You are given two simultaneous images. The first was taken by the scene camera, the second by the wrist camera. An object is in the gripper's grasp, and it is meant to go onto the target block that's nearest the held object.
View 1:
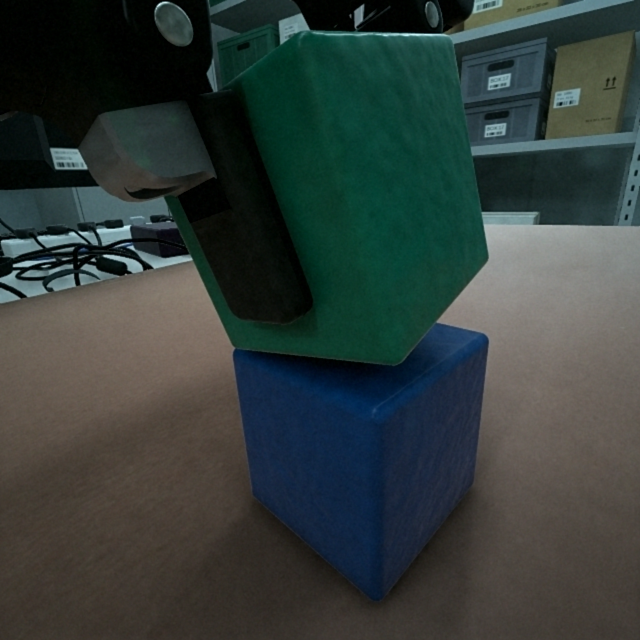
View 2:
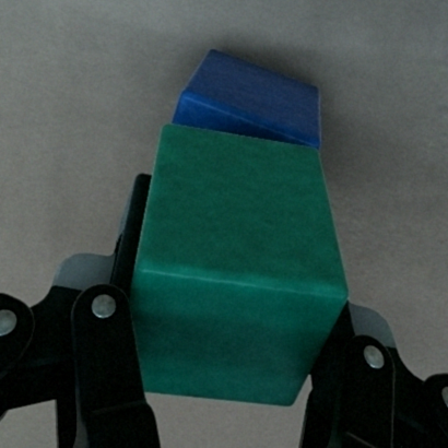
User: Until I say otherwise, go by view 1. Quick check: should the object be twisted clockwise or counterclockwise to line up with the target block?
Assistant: clockwise
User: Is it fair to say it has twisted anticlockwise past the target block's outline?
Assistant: Yes
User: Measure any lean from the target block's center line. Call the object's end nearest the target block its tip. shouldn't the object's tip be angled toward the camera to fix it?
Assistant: yes
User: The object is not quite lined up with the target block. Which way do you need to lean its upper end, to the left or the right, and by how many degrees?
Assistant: To the right, 15°
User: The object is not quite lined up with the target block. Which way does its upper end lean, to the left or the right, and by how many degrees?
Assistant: To the left, 15°
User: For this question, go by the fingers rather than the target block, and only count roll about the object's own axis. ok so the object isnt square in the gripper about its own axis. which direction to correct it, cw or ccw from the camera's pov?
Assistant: cw
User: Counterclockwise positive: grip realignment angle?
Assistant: -6°
